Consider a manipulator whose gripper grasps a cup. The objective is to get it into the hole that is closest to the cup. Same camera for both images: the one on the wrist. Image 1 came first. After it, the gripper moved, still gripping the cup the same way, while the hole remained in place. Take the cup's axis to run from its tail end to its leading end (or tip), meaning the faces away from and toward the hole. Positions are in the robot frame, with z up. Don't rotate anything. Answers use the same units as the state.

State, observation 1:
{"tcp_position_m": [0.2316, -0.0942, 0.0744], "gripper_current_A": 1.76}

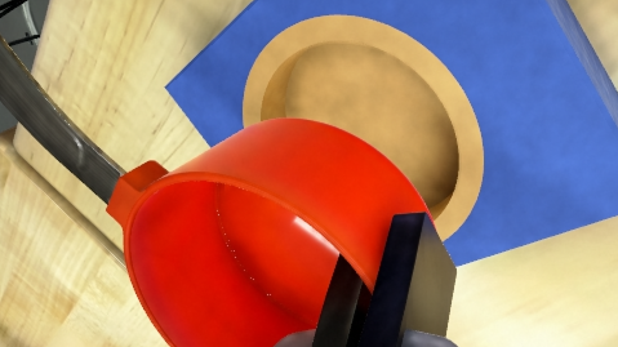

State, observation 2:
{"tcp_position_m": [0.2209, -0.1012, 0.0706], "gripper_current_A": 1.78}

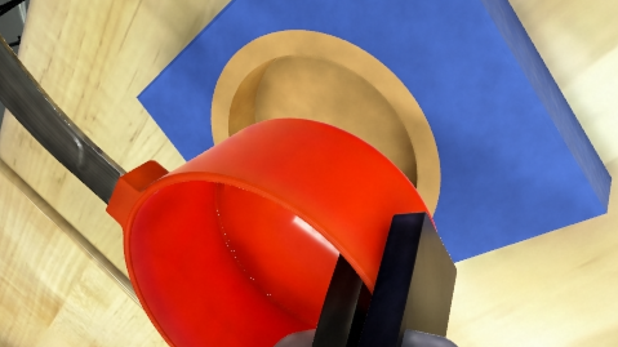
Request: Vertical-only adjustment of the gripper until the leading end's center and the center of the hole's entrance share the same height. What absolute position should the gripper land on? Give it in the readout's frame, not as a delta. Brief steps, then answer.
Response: Now at [0.2209, -0.1012, 0.0706]
Move by [0.0000, 0.0000, -0.0374]
x: 0.2209 + 0.0000 = 0.2209
y: -0.1012 + 0.0000 = -0.1012
z: 0.0706 - 0.0374 = 0.0332
=> [0.2209, -0.1012, 0.0332]

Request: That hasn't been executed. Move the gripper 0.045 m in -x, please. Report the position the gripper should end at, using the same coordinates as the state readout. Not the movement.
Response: [0.1759, -0.1012, 0.0706]

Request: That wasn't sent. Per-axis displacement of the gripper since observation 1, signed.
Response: [-0.0107, -0.0070, -0.0038]
